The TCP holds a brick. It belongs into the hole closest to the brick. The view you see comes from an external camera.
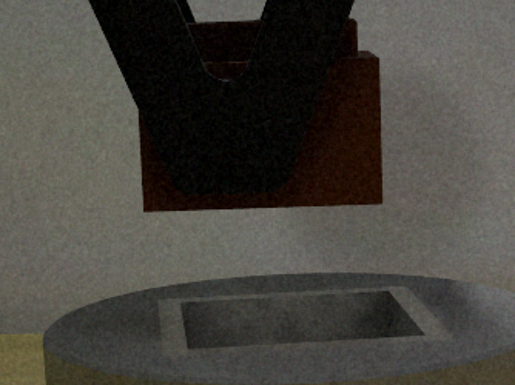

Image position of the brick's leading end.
[265, 194]

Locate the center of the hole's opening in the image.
[295, 317]

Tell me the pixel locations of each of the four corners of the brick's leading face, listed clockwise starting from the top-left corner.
[162, 185], [371, 178], [383, 204], [143, 212]

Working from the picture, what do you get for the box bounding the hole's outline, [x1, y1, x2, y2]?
[180, 290, 425, 349]

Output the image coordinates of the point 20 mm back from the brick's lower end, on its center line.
[259, 51]

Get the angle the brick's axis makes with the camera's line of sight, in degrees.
83.3°

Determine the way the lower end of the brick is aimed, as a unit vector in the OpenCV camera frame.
[0.03, 0.98, 0.20]

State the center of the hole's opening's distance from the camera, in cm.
23.6 cm

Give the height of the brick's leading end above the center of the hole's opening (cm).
1.9 cm

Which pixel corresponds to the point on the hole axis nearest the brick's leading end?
[290, 190]

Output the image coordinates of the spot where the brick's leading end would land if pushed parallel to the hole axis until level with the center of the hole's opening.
[270, 322]

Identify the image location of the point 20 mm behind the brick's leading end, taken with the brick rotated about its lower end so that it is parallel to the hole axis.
[259, 51]

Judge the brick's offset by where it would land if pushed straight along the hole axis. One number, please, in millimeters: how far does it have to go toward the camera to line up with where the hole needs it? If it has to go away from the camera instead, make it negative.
-2 mm

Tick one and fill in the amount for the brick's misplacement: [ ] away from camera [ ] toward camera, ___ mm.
Toward camera, 2 mm

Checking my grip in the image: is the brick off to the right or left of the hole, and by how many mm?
Left, 4 mm

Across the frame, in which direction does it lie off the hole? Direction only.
left

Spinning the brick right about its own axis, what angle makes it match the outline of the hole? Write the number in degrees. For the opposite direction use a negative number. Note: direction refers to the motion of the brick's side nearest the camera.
5.7

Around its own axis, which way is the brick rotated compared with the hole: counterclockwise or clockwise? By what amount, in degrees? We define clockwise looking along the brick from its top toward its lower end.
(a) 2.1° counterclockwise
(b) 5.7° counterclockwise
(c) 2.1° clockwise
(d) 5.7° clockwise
d

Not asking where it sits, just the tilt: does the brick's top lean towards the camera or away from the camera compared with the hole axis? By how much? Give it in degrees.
Away, 0.9°
